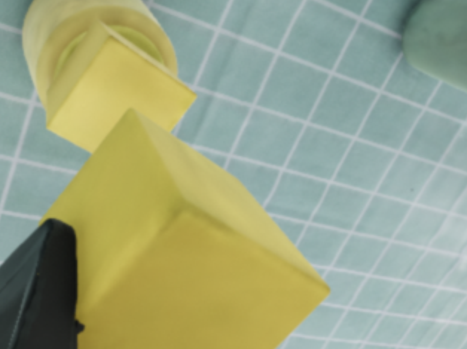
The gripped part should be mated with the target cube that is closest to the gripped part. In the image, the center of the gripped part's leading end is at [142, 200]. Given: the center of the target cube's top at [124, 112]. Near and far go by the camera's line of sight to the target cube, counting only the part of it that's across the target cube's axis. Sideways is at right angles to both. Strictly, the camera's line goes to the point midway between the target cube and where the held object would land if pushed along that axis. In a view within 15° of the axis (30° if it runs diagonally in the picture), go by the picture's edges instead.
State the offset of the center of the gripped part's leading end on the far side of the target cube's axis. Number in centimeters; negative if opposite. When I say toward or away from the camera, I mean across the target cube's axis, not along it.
0.74
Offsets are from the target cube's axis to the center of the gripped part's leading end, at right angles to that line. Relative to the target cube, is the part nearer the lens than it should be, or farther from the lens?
Farther
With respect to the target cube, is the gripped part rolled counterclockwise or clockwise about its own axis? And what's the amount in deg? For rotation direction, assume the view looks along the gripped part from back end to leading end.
2 degrees clockwise
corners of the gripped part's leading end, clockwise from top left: [129, 104], [239, 179], [152, 278], [36, 222]
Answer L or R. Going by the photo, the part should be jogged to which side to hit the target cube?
R
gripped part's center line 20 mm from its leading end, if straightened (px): [166, 260]
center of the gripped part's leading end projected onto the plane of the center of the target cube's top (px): [117, 138]
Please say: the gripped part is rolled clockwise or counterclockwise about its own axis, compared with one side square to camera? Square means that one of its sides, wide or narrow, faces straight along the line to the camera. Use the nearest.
counterclockwise
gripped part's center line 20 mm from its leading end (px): [165, 261]
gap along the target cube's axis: 3.42 cm
